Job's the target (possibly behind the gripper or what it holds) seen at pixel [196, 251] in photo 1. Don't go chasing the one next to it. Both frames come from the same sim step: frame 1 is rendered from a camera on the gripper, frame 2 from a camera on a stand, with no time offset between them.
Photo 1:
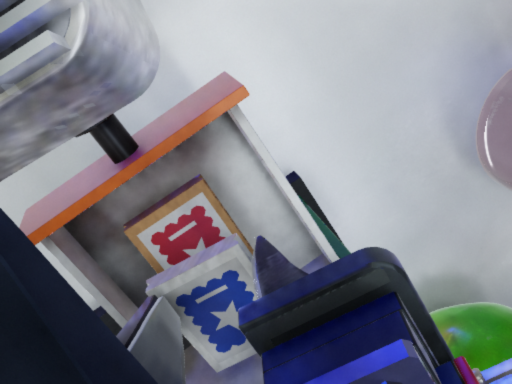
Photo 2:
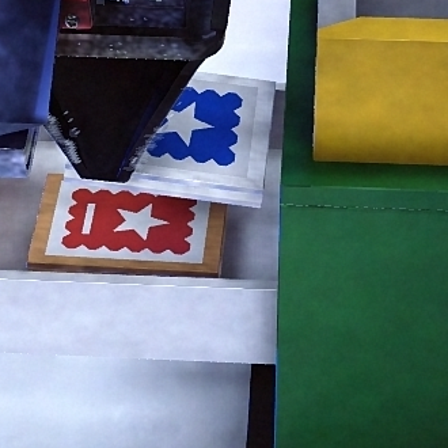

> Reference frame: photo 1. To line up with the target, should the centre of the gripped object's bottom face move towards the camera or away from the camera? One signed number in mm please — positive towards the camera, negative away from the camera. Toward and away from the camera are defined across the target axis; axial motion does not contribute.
+8.5

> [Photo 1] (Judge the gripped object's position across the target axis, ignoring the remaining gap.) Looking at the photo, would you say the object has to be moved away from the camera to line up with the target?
No

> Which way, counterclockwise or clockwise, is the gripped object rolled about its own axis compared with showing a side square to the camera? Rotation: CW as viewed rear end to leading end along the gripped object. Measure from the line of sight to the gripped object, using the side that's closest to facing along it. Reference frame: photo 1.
Counterclockwise

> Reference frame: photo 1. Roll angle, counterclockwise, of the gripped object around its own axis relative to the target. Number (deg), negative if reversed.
0

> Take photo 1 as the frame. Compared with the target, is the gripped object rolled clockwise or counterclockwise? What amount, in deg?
0°

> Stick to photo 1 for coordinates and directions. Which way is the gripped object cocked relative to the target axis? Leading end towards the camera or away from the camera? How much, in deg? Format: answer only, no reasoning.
9° towards
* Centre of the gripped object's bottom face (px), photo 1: [225, 300]
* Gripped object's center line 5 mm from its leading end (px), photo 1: [226, 311]
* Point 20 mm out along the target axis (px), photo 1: [205, 278]
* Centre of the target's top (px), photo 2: [129, 221]
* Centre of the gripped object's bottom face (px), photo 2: [170, 140]
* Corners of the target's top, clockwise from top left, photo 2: [47, 172], [230, 182], [217, 274], [24, 262]
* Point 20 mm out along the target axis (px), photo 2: [127, 149]
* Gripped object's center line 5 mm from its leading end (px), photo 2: [172, 124]
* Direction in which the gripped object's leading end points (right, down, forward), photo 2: [-0.05, 0.65, 0.76]
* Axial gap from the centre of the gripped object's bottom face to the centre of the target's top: 22.1 mm
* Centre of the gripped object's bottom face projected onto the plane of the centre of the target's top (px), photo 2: [172, 220]
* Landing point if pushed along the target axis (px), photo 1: [213, 268]
